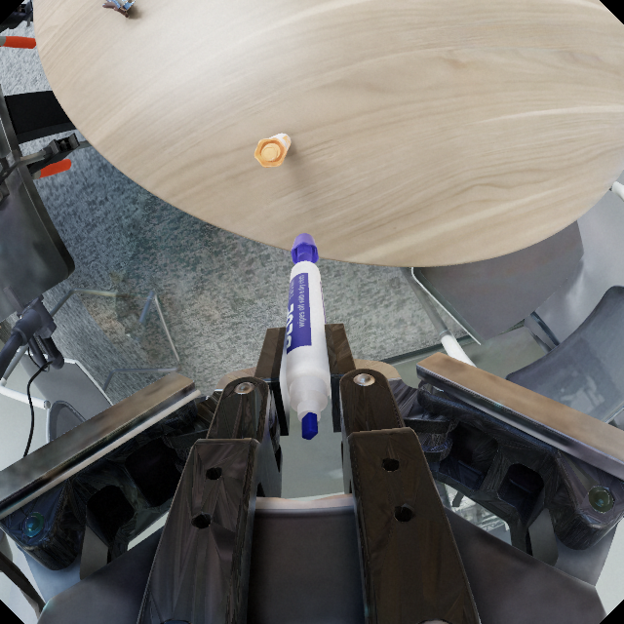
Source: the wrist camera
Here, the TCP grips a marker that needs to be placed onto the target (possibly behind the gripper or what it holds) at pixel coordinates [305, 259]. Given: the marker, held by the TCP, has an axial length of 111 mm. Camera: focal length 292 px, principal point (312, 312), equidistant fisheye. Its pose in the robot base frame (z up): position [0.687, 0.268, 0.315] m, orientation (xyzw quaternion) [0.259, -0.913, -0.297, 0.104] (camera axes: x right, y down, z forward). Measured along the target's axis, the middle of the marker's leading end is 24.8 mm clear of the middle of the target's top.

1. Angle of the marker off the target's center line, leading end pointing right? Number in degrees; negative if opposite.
0
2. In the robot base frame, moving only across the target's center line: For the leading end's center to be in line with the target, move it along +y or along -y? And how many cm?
0.18 cm +y
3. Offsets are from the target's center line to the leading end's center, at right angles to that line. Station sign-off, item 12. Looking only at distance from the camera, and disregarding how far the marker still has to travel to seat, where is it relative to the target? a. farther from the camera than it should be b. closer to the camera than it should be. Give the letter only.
b
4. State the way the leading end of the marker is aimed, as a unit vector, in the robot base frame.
[-0.05, 0.08, -1.00]
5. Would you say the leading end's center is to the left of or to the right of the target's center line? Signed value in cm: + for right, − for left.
-0.02
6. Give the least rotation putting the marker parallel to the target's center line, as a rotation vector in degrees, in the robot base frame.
[-4, -3, 0]
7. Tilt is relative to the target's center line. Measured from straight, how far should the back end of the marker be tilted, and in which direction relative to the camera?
5°, away from the camera
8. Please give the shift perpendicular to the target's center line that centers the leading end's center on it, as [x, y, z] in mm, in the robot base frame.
[-1.4, 1.8, 0.0]
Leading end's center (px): (305, 274)
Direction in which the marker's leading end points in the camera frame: [-0.03, -0.52, 0.85]
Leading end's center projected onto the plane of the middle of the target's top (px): (304, 256)
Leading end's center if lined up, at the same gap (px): (305, 277)
